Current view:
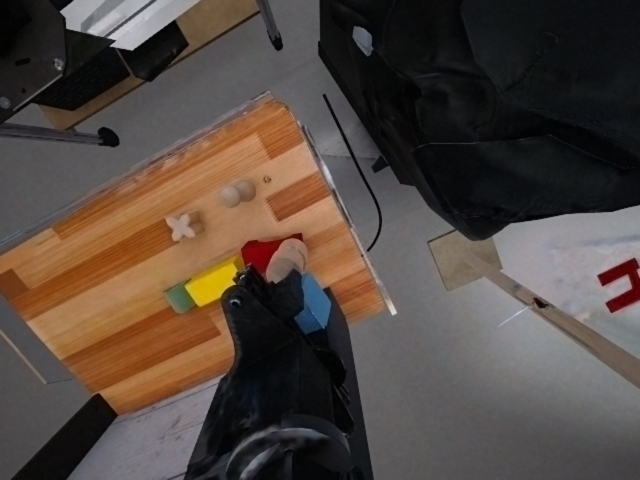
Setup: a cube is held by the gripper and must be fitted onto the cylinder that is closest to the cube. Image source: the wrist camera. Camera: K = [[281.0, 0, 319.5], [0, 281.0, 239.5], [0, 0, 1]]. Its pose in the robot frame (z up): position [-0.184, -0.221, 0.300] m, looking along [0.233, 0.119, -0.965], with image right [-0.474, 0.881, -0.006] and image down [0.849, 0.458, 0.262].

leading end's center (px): (303, 294)
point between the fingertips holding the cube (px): (299, 301)
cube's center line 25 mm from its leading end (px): (295, 316)
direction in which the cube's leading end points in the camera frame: [0.16, -0.41, 0.90]
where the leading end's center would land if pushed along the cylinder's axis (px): (305, 280)

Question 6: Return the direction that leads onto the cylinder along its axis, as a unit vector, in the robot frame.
[0.00, 0.00, -1.00]

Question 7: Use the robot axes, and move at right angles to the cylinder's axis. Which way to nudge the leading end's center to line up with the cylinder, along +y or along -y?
-y

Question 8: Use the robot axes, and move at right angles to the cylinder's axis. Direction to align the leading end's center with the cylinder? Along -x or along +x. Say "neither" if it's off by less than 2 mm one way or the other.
+x

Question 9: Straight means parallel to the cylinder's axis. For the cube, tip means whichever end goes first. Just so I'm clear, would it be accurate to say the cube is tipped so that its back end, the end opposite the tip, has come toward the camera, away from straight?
No

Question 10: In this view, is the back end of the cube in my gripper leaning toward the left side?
Yes

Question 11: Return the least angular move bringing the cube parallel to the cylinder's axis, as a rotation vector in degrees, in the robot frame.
[-4, -12, 0]

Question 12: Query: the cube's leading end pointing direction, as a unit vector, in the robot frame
[-0.22, 0.06, -0.97]
